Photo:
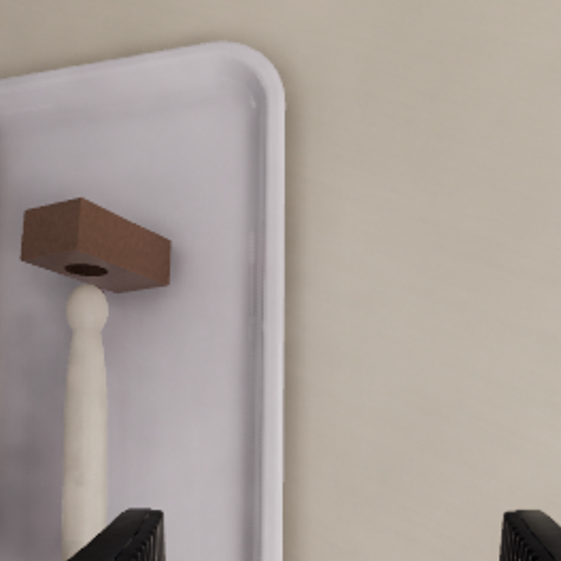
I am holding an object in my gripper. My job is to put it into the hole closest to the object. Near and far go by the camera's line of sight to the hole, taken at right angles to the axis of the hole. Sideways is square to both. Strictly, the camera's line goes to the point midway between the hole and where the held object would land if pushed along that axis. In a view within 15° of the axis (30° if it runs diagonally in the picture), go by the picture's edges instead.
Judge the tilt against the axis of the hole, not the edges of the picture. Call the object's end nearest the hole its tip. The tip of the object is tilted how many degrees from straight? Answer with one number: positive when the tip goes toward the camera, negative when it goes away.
-3°

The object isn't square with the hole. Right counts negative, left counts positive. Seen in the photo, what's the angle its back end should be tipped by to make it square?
3°
